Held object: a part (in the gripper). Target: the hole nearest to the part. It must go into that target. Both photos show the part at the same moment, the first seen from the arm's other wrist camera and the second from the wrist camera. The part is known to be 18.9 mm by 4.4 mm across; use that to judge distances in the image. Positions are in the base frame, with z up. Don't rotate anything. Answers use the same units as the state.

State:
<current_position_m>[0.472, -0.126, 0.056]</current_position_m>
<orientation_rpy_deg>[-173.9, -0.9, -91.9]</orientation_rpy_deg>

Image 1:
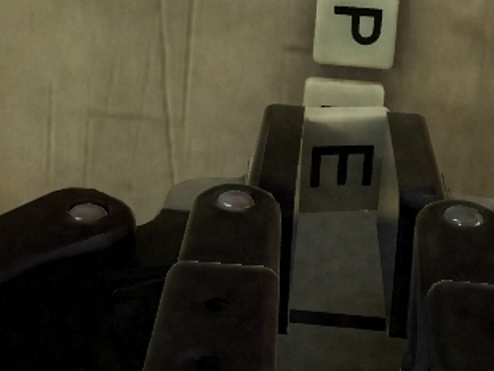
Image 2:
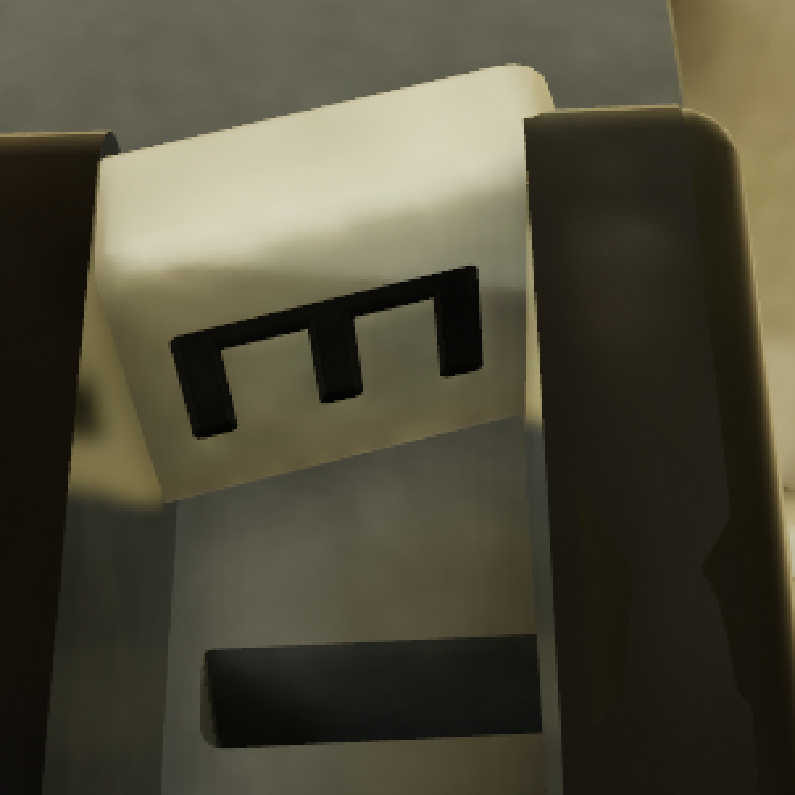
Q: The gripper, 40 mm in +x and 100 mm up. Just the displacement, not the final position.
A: [0.040, 0.000, 0.100]
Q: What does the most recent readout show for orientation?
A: [-173.9, -0.9, -91.9]
